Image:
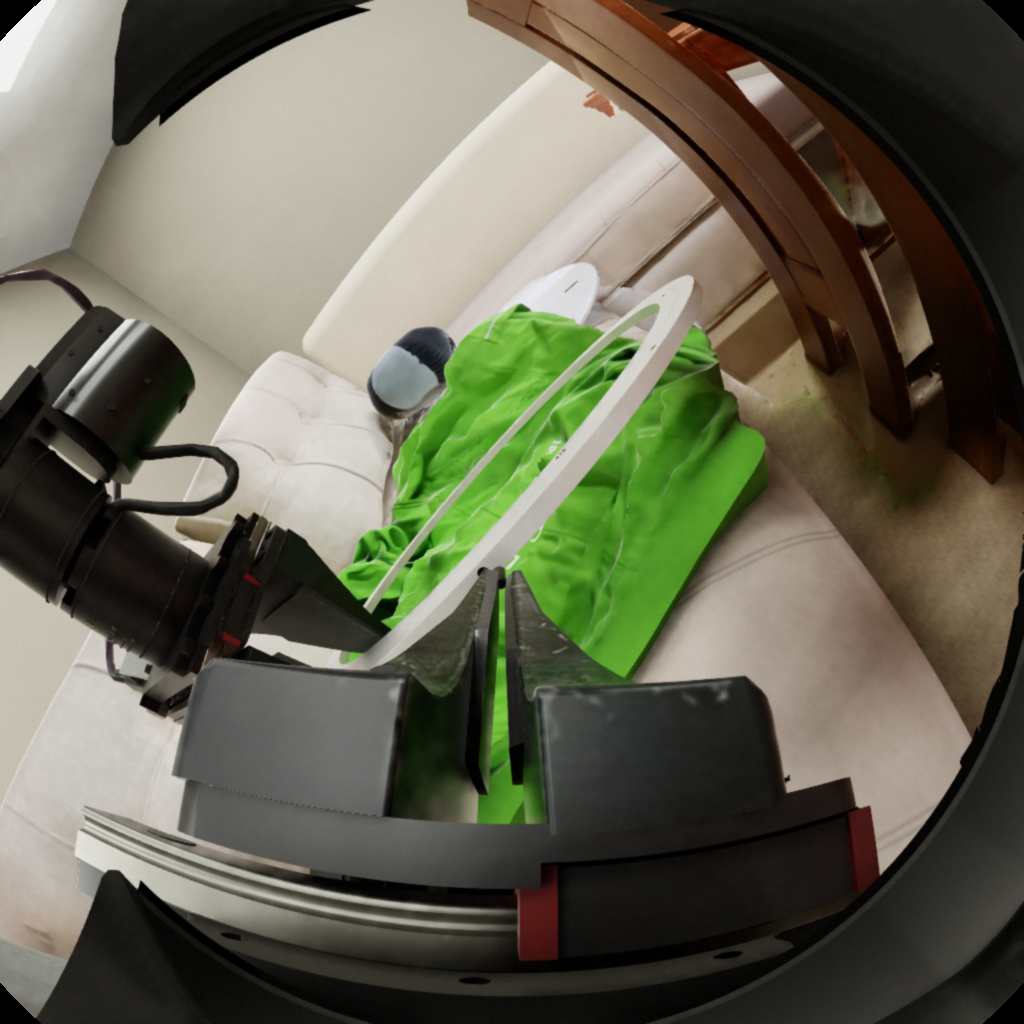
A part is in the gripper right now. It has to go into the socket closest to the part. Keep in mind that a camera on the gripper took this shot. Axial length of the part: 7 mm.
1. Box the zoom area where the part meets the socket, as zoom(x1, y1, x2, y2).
zoom(440, 530, 540, 630)
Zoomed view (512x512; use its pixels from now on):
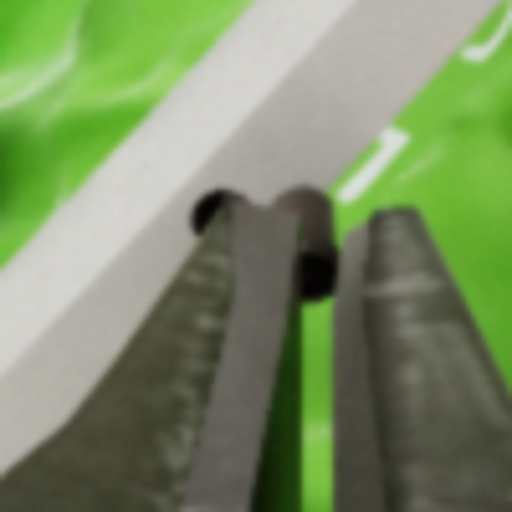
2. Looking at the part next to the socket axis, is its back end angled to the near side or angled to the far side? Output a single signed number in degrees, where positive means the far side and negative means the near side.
+16
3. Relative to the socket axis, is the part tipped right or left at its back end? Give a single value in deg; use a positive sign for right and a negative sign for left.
+2
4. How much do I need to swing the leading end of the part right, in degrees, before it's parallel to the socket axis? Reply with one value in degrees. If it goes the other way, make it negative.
+2
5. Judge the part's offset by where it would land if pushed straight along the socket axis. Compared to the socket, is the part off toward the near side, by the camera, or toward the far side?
Toward the near side, 3 mm.
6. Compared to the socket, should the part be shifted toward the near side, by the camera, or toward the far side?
Toward the far side, 3 mm.
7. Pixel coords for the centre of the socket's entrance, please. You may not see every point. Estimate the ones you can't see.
(224, 220)
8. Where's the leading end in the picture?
(302, 212)
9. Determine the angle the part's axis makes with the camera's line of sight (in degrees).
37°
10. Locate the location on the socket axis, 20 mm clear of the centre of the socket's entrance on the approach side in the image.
(214, 339)
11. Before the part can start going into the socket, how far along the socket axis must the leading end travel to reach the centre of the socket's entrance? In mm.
5 mm
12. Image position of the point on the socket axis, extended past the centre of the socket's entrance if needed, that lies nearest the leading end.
(221, 250)
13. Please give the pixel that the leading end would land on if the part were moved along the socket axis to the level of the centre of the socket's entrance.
(302, 183)
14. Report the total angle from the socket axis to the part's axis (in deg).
16°
